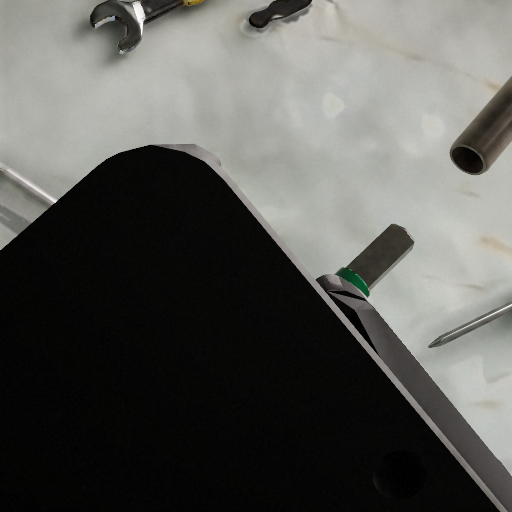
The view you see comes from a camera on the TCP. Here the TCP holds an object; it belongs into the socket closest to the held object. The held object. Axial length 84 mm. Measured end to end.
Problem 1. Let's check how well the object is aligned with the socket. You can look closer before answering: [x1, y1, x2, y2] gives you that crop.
[310, 130, 510, 330]
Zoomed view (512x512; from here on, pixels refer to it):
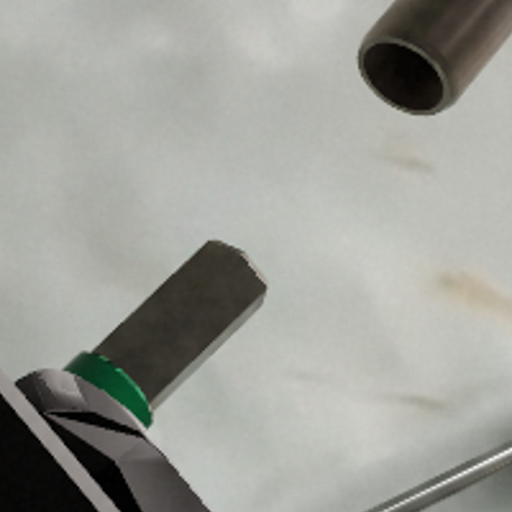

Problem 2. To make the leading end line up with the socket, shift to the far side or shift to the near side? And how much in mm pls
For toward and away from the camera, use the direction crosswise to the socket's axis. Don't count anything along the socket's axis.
1 mm to the far side

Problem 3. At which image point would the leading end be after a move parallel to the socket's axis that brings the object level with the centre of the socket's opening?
(404, 74)

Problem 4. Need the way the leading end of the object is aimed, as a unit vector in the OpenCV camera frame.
[0.73, -0.66, 0.21]

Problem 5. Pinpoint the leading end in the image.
(240, 268)

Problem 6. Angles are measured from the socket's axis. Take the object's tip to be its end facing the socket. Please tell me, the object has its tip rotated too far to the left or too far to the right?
Too far to the right.

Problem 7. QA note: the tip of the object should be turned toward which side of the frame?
Left

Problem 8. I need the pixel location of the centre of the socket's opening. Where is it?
(402, 76)
